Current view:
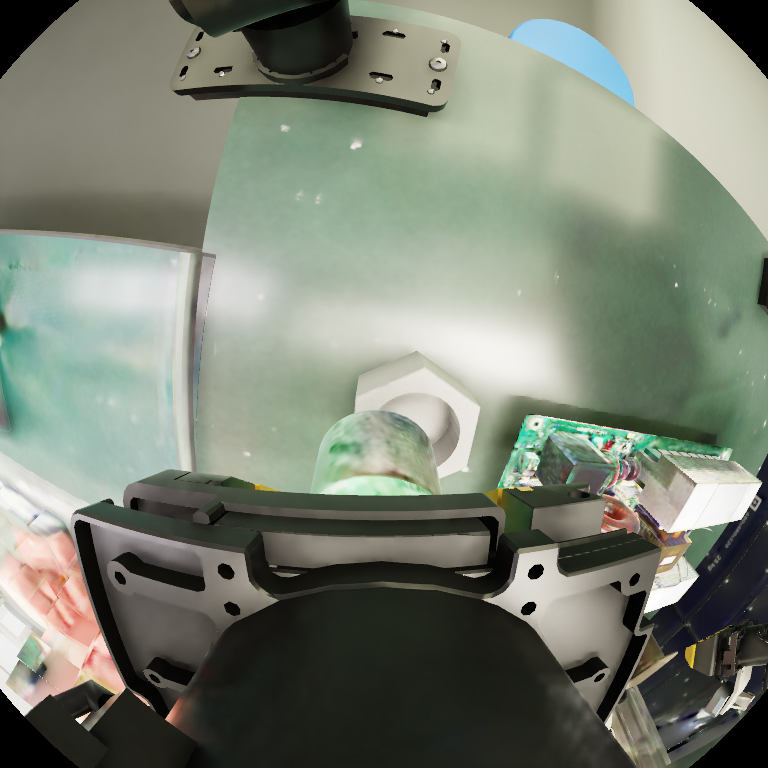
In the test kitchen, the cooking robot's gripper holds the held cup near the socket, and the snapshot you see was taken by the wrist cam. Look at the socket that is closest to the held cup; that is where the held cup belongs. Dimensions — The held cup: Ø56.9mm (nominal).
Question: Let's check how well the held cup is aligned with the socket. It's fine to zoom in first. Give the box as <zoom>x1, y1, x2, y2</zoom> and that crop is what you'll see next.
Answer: <zoom>250, 300, 500, 550</zoom>
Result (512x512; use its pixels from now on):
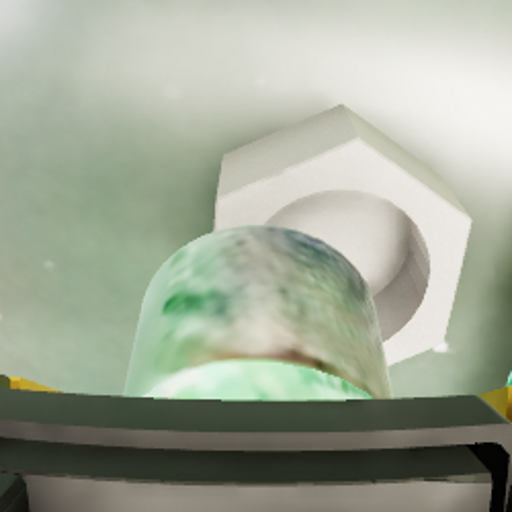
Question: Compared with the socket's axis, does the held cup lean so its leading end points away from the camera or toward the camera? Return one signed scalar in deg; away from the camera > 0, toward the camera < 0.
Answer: -2
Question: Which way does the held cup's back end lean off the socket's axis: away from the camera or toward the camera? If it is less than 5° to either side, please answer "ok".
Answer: ok
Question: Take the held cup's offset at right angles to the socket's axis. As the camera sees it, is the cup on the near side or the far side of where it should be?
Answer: the near side
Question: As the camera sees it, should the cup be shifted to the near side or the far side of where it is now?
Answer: the far side
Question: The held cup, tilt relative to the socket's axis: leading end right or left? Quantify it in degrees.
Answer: 0°
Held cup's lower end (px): [258, 328]
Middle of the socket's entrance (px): [337, 277]
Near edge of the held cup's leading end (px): [241, 222]
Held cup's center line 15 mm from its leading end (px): [258, 365]
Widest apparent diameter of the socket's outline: 188 px
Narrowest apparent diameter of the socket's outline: 164 px
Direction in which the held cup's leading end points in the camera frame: [-0.02, -0.36, 0.93]
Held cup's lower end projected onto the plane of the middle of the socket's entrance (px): [258, 245]
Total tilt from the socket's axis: 2°
